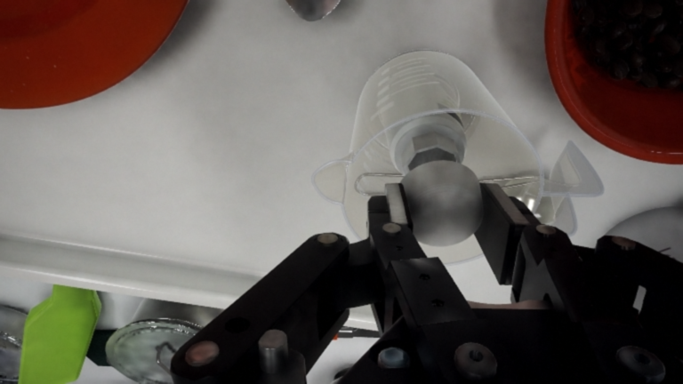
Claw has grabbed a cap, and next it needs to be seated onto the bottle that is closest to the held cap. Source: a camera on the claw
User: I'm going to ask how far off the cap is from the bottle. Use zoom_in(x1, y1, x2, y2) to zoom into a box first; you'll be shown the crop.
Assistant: zoom_in(350, 100, 510, 260)
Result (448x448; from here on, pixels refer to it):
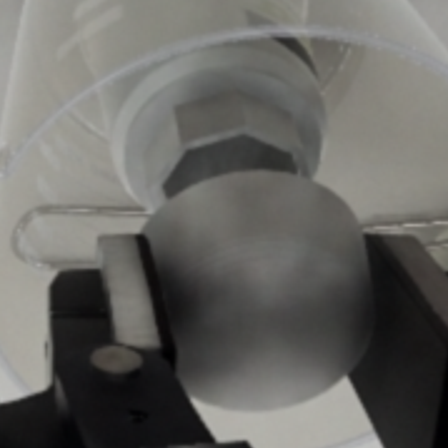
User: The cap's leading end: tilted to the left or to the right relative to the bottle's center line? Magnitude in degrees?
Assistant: left, 0.5°
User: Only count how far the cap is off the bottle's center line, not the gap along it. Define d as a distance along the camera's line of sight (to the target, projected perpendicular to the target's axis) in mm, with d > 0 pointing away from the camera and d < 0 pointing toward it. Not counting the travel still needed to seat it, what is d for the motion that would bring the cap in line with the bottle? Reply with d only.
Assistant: 6.8
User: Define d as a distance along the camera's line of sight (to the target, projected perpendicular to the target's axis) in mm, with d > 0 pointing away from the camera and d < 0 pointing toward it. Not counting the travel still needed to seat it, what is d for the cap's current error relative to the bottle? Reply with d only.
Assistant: -6.8
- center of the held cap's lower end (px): (245, 267)
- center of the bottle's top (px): (231, 197)
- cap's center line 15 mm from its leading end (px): (263, 339)
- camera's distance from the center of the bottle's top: 19.7 cm
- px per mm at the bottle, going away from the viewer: 5.1
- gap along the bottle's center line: 26.3 mm
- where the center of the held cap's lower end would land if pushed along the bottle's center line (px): (221, 162)
